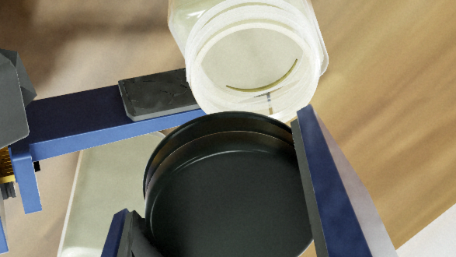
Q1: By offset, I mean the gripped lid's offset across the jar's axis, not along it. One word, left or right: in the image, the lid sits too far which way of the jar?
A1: left
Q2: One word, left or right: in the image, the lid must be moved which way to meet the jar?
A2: right
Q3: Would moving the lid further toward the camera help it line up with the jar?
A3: Yes
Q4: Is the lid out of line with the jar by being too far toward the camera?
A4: No
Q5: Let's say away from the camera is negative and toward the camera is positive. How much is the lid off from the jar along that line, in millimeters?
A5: -4.7 mm
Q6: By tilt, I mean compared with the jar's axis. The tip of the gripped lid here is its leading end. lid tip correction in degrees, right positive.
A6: 2
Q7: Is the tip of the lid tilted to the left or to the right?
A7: The tip is tilted to the left.
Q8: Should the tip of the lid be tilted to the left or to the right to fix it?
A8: The tip should be tilted to the right.
